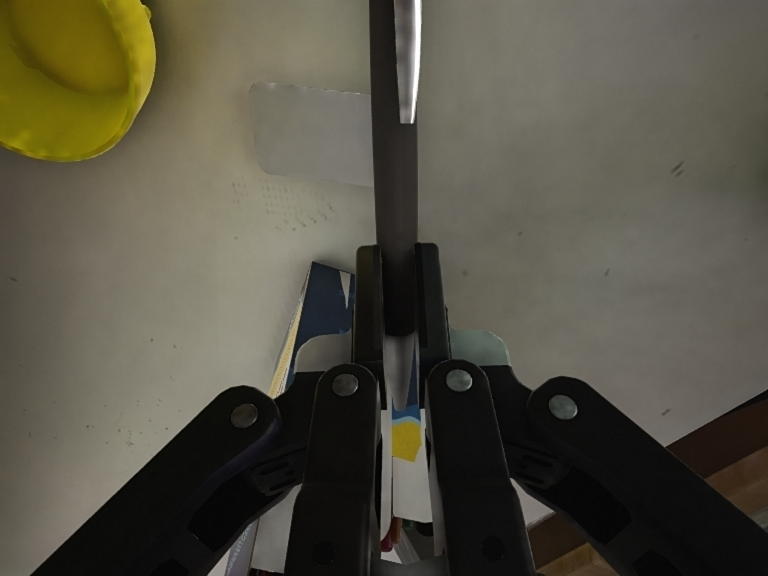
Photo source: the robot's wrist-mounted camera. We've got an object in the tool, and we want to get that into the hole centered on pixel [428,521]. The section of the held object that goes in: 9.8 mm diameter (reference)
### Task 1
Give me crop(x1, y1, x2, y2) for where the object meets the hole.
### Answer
crop(200, 196, 580, 576)
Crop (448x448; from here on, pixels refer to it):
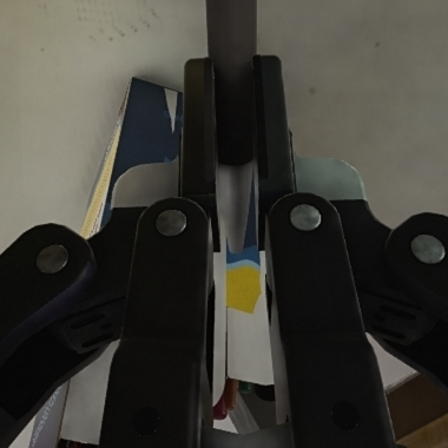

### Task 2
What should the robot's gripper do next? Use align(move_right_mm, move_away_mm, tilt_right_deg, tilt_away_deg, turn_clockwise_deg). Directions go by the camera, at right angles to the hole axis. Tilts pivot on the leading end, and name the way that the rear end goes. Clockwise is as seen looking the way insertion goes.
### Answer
align(11.9, 10.9, 4, -23, 0)
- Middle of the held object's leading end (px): (236, 251)
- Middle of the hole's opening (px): (268, 383)
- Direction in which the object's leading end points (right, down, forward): [0.03, 0.95, 0.30]
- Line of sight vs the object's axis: 58°
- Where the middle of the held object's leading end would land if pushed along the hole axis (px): (234, 411)
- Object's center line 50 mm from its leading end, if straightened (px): (237, 93)
